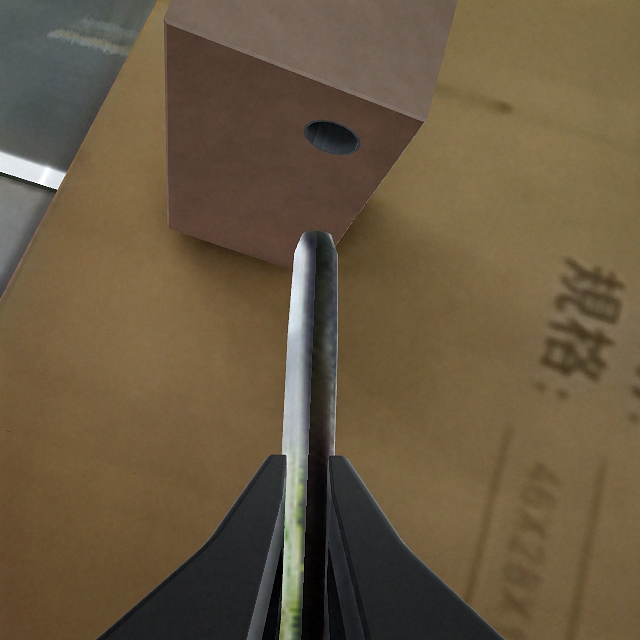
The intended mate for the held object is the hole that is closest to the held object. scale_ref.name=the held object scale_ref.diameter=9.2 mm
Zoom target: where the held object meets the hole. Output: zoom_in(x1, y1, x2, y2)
zoom_in(190, 80, 530, 420)
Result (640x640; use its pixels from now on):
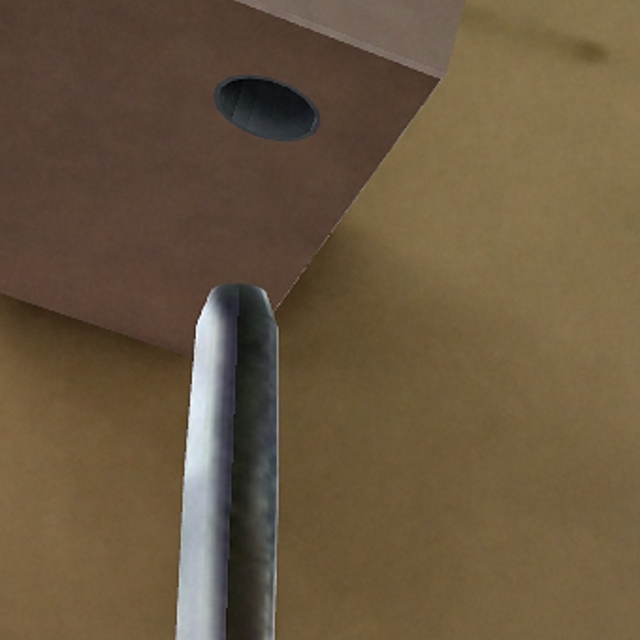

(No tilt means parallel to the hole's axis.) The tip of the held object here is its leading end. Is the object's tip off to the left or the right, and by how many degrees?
The left, 13.2°

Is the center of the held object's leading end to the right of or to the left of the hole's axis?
right

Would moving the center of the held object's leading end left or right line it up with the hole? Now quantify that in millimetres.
left, 2.7 mm

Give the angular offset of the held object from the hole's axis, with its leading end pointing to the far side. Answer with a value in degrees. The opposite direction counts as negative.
1.9
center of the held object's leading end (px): x=238, y=290
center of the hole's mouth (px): x=266, y=109
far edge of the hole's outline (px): x=259, y=134
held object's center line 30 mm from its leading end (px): x=227, y=577
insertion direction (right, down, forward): [0.26, -0.92, 0.27]
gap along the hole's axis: 21.2 mm
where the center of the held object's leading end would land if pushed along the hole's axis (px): x=290, y=116
